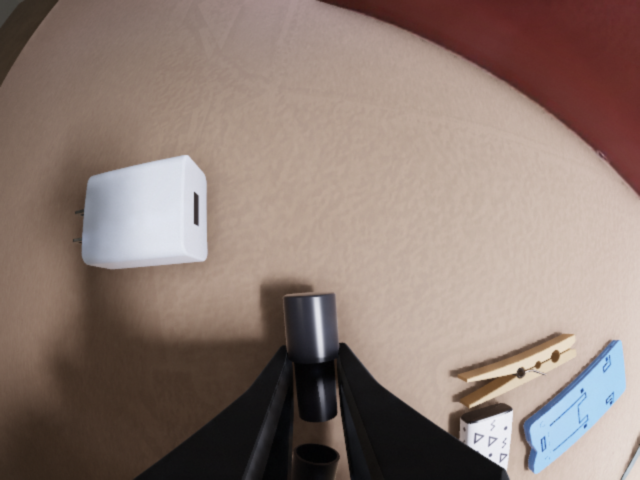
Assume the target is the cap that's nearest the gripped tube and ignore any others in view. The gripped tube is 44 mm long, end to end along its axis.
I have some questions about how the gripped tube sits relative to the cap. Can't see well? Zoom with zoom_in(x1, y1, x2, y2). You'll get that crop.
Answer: zoom_in(170, 220, 430, 480)
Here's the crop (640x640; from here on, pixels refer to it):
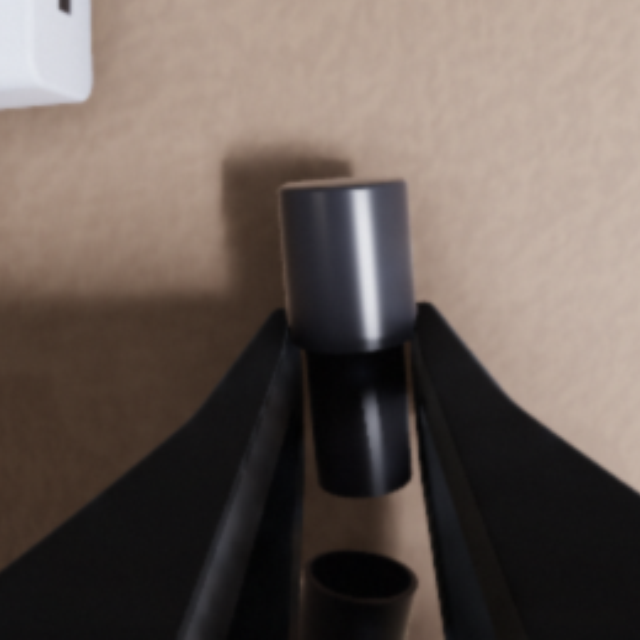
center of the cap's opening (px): [361, 573]
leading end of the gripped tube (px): [364, 477]
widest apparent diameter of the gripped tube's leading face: 95 px
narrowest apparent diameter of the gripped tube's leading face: 40 px
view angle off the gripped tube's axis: 64°
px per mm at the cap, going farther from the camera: 3.0
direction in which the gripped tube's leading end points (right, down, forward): [0.07, 0.99, -0.11]
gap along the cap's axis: 18.1 mm
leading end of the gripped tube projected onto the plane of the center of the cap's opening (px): [346, 579]
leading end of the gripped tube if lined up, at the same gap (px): [379, 472]
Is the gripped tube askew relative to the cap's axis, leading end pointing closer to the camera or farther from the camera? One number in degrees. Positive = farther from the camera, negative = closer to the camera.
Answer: 5
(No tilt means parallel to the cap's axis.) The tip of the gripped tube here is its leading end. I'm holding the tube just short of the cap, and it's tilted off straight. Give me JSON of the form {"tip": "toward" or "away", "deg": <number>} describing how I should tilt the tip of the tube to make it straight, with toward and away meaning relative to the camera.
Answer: {"tip": "toward", "deg": 5}
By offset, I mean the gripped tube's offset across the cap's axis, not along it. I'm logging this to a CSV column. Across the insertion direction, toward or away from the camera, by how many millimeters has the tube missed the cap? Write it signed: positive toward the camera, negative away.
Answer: 2.7
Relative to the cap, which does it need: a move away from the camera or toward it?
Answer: away
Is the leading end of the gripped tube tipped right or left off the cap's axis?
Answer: right
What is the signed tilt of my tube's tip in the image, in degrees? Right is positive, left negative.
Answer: 12°
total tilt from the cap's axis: 13°
